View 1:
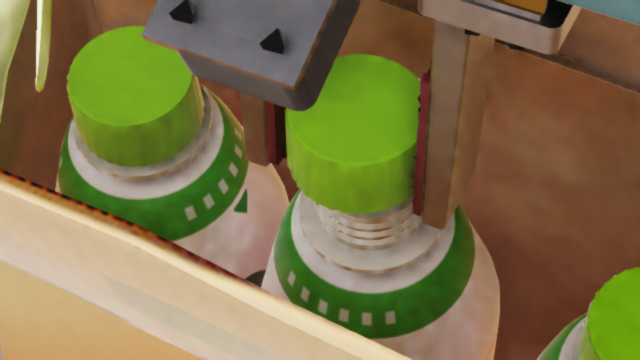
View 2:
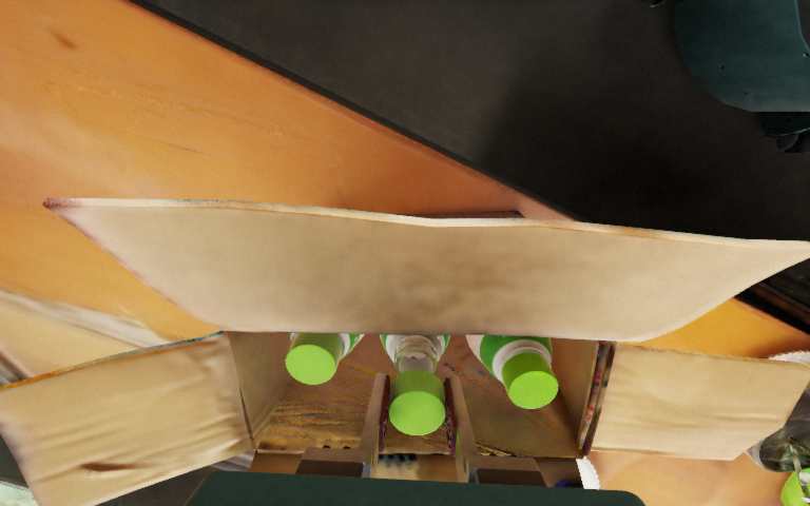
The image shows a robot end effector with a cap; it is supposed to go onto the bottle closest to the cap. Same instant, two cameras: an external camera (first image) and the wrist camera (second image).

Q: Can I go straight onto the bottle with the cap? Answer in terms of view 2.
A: No. Swing the cap's back end 3° to the far side, pivoting on its leading end. Move the cap 5.7 mm to the near side. Then slide it straight on.
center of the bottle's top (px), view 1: (370, 172)
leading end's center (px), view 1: (359, 154)
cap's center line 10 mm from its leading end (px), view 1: (358, 126)
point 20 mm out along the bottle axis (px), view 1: (367, 121)
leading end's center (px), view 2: (416, 392)
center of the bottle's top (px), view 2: (415, 366)
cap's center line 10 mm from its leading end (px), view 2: (416, 405)
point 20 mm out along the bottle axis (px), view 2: (416, 390)
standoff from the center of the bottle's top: 15.2 mm
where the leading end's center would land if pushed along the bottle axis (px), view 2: (416, 373)
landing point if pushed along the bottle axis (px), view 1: (361, 192)

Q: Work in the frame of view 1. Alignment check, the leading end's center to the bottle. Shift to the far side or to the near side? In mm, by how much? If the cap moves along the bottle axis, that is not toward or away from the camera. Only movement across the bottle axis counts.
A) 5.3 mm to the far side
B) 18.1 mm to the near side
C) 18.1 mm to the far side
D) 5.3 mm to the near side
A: A

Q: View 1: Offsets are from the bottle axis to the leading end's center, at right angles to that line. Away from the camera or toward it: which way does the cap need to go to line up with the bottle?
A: away
